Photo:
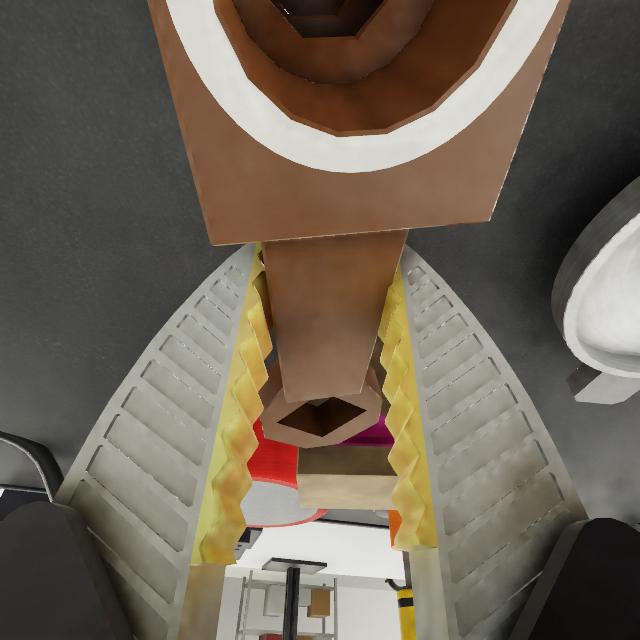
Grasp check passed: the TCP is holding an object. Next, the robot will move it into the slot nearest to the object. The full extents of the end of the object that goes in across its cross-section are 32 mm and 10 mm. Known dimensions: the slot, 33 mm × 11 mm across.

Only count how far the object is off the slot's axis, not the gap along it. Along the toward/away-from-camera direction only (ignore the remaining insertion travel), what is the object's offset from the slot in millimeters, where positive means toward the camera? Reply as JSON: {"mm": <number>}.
{"mm": 14.1}
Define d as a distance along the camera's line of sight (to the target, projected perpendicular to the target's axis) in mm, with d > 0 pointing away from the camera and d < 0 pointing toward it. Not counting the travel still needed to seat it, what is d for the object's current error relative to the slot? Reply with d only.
-14.1
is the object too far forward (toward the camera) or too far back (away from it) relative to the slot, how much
too far forward, 14.1 mm
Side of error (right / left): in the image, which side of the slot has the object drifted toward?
Left
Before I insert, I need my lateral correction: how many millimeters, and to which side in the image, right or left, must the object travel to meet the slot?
15.5 mm, right
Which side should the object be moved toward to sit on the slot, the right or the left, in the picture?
right
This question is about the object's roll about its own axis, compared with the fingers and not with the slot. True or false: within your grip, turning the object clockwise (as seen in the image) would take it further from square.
False
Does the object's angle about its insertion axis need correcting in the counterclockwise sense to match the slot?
No.
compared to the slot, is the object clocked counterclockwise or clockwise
counterclockwise
